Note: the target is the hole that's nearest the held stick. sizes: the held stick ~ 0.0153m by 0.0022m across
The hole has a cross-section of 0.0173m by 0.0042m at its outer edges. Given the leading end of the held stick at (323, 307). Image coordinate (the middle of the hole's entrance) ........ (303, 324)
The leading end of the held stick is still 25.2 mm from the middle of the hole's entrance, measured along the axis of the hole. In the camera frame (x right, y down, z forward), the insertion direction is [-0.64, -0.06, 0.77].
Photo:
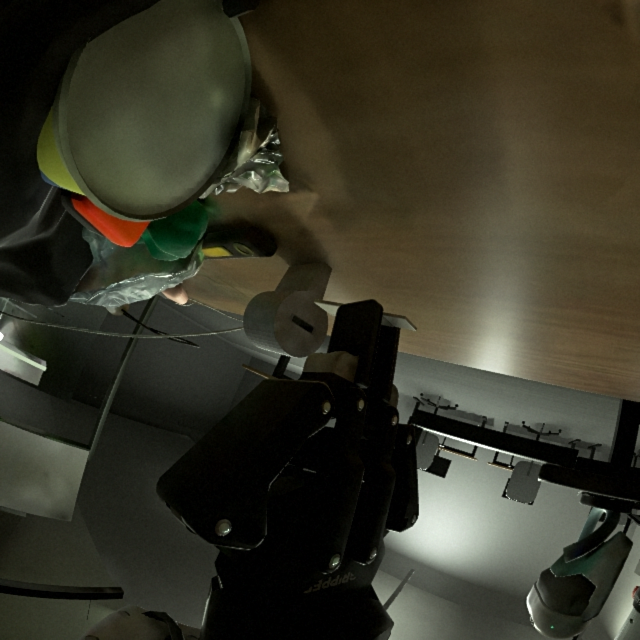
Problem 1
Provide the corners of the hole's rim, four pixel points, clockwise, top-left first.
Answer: (294, 314), (314, 327), (311, 333), (291, 321)
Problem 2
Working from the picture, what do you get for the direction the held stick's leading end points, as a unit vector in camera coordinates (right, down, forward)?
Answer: [-0.65, -0.16, 0.75]
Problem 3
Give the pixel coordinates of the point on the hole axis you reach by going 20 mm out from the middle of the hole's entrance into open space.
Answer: (324, 326)
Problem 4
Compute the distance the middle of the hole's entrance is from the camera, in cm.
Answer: 19.0 cm
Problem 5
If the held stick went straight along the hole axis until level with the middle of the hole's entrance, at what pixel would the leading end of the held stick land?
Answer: (295, 305)
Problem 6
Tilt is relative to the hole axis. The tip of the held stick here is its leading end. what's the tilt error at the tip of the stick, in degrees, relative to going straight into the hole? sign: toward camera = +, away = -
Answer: +2°
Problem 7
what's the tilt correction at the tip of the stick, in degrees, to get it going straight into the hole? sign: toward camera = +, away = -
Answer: -2°
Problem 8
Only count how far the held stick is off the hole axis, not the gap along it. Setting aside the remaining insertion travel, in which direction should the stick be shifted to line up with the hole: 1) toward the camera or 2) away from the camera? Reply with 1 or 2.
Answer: 2
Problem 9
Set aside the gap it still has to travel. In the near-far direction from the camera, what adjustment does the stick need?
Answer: Move it farther from the camera.
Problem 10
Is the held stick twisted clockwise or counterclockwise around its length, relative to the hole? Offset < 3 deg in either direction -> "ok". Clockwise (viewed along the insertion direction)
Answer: ok
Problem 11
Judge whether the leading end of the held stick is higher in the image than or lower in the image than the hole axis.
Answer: higher
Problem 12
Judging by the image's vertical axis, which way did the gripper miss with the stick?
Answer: Up
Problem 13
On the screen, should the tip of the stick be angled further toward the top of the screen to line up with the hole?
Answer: No
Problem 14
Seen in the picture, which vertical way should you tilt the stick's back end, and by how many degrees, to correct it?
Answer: Up, 5°
